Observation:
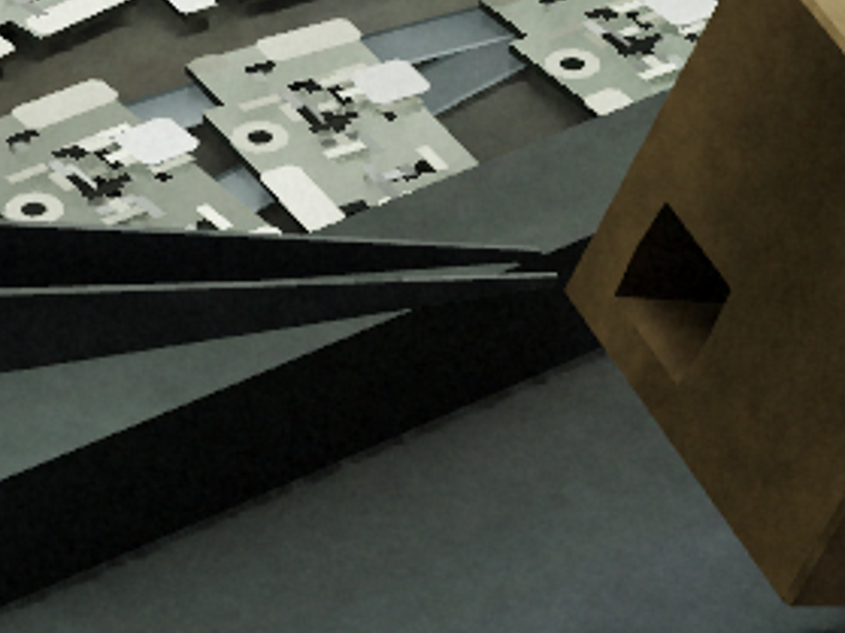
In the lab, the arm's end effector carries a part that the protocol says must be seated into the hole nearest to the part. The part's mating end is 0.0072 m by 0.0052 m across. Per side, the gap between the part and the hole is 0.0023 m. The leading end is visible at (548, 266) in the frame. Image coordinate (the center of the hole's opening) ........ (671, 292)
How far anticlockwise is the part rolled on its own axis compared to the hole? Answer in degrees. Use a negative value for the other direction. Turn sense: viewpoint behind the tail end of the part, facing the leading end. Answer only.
-1
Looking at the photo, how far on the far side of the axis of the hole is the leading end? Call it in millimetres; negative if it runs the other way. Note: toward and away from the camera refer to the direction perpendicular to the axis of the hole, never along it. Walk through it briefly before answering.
Leading end at (548, 266), hole at (671, 292)
Gap along the axis ≈ 12.6 mm
Pushed straight in, it lands at (677, 274)
Its miss has a component of 4.7 px nearer to the camera
Scale that way ≈ 8.03 px/mm
Offset = 4.7 / 8.03 = 0.6 mm
Final answer: -0.6
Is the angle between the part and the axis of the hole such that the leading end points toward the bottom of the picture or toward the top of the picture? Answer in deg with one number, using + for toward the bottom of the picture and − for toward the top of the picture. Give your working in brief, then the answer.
Leading end at (548, 266)
30 mm back along its center line: (200, 284)
If it were straight, that would be at (215, 246)
The difference has a component of 38.9 px toward the bottom of the picture
At about 13.83 px/mm, that's 38.9 / 13.83 = 2.8 mm
Its tail end leans asin(2.8 / 30) = 5° that way, so its leading end points toward the top of the picture
Final answer: -5
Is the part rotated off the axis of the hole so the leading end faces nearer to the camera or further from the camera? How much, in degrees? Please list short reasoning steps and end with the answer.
Leading end at (548, 266)
30 mm back along its center line: (200, 284)
If it were straight, that would be at (215, 246)
The difference has a component of 15.5 px further from the camera
At about 7.39 px/mm, that's 15.5 / 7.39 = 2.1 mm
Its tail end leans asin(2.1 / 30) = 4° that way, so its leading end points nearer to the camera
Final answer: nearer, 4°
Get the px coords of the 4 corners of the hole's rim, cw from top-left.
(663, 197), (734, 292), (679, 388), (611, 293)
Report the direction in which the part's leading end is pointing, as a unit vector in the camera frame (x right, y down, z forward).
[0.86, -0.05, 0.51]
